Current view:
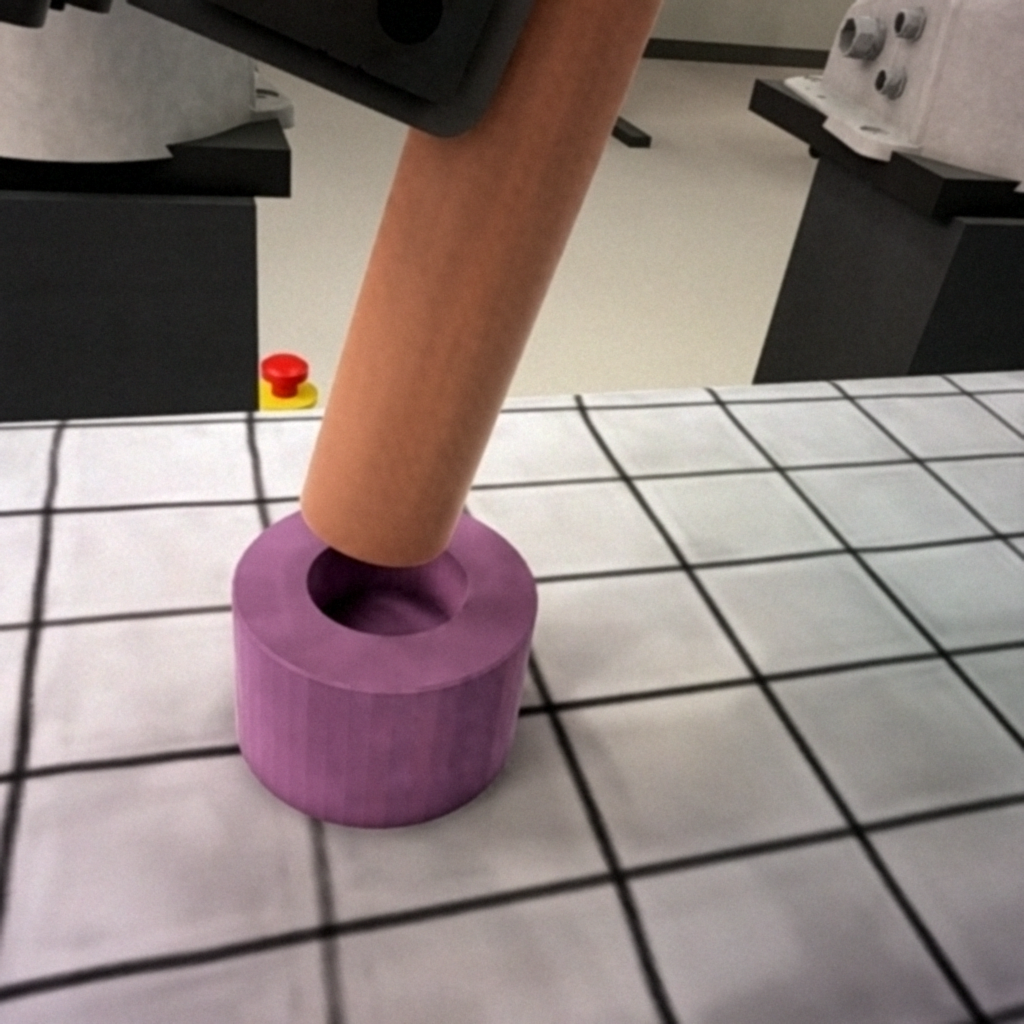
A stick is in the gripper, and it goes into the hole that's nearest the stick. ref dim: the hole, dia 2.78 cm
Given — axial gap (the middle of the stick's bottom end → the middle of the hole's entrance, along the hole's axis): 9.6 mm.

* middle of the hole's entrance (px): (388, 580)
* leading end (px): (373, 524)
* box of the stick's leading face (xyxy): [298, 482, 446, 571]
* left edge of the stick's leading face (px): (298, 505)
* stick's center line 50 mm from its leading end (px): (468, 246)
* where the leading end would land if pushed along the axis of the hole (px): (370, 568)
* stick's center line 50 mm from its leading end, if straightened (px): (391, 237)
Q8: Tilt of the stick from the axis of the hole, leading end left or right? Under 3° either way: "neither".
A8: left
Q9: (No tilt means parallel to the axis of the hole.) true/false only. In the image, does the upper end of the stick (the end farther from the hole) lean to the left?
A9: false
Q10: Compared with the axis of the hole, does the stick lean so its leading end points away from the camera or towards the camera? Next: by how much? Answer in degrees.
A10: towards, 4°
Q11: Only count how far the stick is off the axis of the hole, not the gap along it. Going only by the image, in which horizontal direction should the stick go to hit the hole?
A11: Rightward
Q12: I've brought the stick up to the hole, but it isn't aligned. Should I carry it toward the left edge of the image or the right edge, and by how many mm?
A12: The right edge, 3.2 mm
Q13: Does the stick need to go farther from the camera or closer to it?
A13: Closer to the camera, by 3.0 mm.
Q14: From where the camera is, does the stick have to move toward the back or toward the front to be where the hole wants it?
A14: front
